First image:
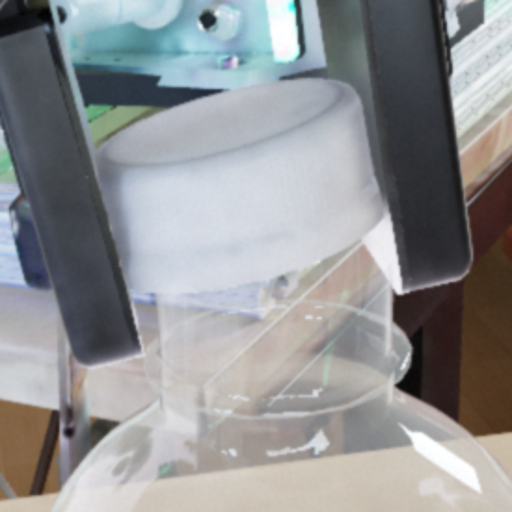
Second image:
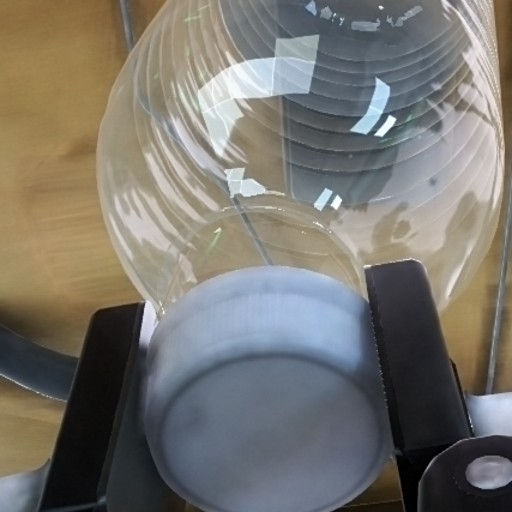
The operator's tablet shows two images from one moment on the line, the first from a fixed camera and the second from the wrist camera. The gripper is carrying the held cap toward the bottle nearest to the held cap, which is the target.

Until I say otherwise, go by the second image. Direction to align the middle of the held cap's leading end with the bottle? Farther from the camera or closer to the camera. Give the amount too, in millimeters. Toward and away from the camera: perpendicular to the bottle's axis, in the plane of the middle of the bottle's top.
0.9 mm farther
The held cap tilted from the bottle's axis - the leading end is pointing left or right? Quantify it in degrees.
9 deg left
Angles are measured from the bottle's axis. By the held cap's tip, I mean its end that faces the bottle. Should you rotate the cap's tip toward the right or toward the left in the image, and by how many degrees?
Toward the right, 9°
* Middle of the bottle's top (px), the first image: (272, 344)
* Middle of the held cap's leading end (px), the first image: (242, 236)
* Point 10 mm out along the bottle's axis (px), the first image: (270, 256)
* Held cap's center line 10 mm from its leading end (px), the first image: (221, 143)
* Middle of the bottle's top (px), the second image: (264, 307)
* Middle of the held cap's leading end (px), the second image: (271, 367)
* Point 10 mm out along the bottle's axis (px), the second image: (251, 355)
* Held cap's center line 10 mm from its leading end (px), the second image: (272, 426)
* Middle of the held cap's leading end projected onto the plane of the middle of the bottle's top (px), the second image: (286, 306)
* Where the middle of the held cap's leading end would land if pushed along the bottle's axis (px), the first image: (246, 346)
